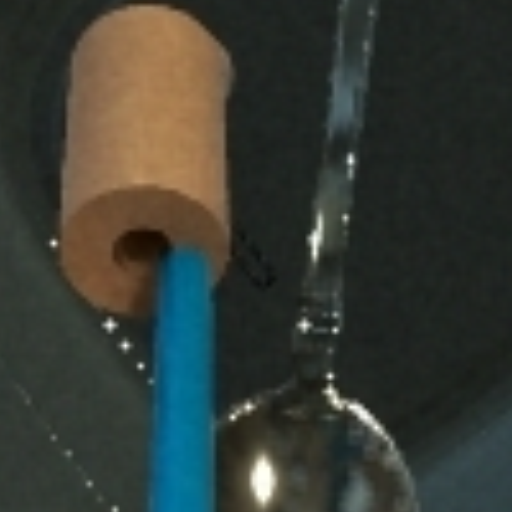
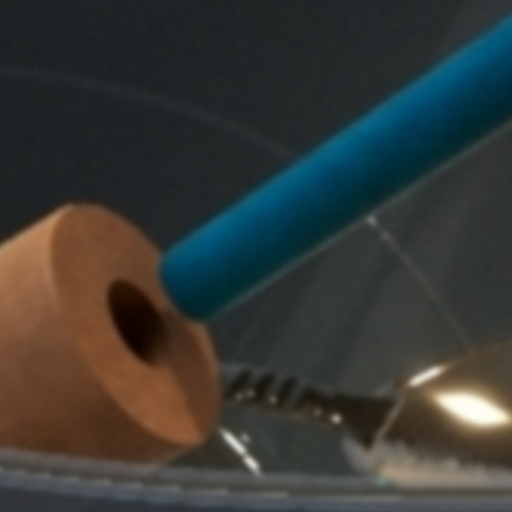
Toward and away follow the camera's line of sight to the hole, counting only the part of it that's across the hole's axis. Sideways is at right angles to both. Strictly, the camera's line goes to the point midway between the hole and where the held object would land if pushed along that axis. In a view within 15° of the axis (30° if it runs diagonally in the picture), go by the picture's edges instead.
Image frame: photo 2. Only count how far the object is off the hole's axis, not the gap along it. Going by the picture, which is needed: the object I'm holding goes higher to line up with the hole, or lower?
lower
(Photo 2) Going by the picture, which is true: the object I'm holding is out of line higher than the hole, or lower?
higher
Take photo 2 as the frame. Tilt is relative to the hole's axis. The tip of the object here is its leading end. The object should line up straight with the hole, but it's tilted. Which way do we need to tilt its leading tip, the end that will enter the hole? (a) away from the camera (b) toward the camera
b
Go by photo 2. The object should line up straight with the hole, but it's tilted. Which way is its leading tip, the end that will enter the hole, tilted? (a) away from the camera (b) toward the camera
a
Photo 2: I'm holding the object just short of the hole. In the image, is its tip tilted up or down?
Down
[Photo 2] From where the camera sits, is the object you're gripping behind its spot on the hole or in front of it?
Behind
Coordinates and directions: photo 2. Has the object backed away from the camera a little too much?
Yes
